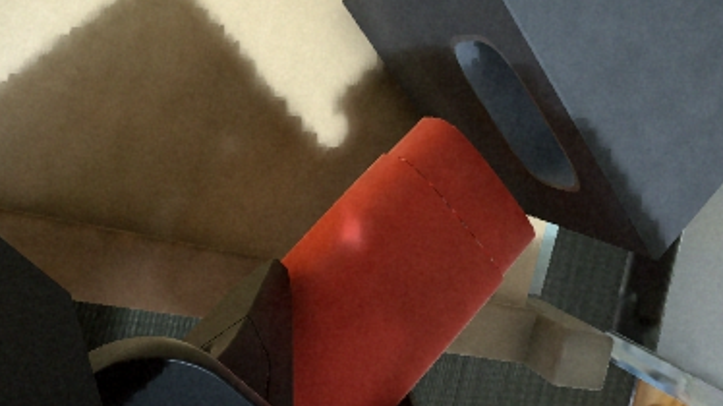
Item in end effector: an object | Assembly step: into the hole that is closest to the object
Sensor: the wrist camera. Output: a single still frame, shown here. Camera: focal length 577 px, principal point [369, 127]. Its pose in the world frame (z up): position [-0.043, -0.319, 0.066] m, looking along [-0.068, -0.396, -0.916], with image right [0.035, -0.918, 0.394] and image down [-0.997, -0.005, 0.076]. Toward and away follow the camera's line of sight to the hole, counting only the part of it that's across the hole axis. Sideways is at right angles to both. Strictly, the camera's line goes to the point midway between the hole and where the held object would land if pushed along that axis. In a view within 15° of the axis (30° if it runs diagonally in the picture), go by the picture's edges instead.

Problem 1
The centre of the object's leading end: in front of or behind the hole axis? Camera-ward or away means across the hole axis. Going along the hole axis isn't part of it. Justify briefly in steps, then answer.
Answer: Leading end at [480, 177], hole at [514, 116]
Gap along the axis ≈ 12.8 mm
Pushed straight in, it lands at [515, 143]
Its miss has a component of 18.7 px away from the viewer
Scale that way ≈ 1.79 px/mm
Offset = 18.7 / 1.79 = 10.4 mm
Answer: behind
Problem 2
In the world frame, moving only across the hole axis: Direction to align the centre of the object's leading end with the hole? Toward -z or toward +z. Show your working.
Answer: Move toward the bottom of the picture ≈ -4.7 mm, along [-0.67, -0.57, 0.49]
Move away from the viewer ≈ -10.4 mm, along [-0.37, -0.32, -0.87]
z: -4.7 × 0.49 + -10.4 × -0.87 = 6.7 mm
Answer: +z
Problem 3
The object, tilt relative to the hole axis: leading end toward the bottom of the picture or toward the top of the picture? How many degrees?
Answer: 3 degrees up
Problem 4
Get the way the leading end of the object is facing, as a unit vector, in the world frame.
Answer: [0.69, -0.73, -0.02]
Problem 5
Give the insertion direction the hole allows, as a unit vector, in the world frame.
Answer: [0.65, -0.76, 0.00]
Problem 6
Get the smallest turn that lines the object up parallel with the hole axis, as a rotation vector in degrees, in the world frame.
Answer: [-1, -1, -3]
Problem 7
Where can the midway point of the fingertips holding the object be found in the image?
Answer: [322, 335]
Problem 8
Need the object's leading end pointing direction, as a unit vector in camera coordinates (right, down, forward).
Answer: [0.69, -0.68, 0.26]
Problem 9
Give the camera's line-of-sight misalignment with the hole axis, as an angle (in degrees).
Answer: 64
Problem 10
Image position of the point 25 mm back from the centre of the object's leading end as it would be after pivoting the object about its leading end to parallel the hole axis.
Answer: [407, 249]
